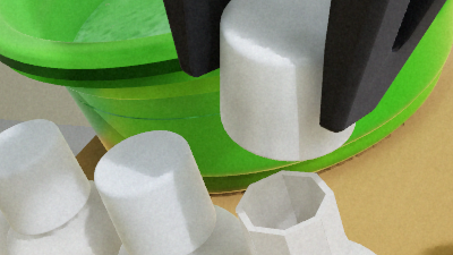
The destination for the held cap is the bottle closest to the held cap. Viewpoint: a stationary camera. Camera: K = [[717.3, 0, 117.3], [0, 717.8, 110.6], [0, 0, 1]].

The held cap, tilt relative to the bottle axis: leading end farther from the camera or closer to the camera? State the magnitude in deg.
farther, 12°
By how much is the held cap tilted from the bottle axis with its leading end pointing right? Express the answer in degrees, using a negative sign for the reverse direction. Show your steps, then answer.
Leading end at [286, 114]
20 mm back along its center line: [292, 29]
If it were straight, that would be at [260, 23]
The difference has a component of 28.4 px right
At about 5.88 px/mm, that's 28.4 / 5.88 = 4.8 mm
Its back end leans asin(4.8 / 20) = 14° that way, so its leading end points left
So: -14
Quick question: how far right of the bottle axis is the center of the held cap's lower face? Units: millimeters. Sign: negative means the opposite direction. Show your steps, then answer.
Leading end at [286, 114], bottle at [282, 201]
Gap along the axis ≈ 19.4 mm
Pushed straight on, it lands at [309, 190]
Its miss has a component of 28.6 px right
Scale that way ≈ 5.0 px/mm
Offset = 28.6 / 5.0 = 5.7 mm
So: +5.7
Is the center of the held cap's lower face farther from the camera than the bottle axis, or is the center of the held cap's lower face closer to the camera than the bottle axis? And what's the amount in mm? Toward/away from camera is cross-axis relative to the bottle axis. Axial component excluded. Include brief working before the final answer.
Leading end at [286, 114], bottle at [282, 201]
Gap along the axis ≈ 19.4 mm
Pushed straight on, it lands at [309, 190]
Its miss has a component of 3.0 px farther from the camera
Scale that way ≈ 3.17 px/mm
Offset = 3.0 / 3.17 = 0.9 mm
So: farther, 0.9 mm
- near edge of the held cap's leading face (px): [299, 162]
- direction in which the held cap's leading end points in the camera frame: [0.11, 0.73, 0.67]
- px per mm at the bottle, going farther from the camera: 3.2
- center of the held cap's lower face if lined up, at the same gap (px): [258, 125]
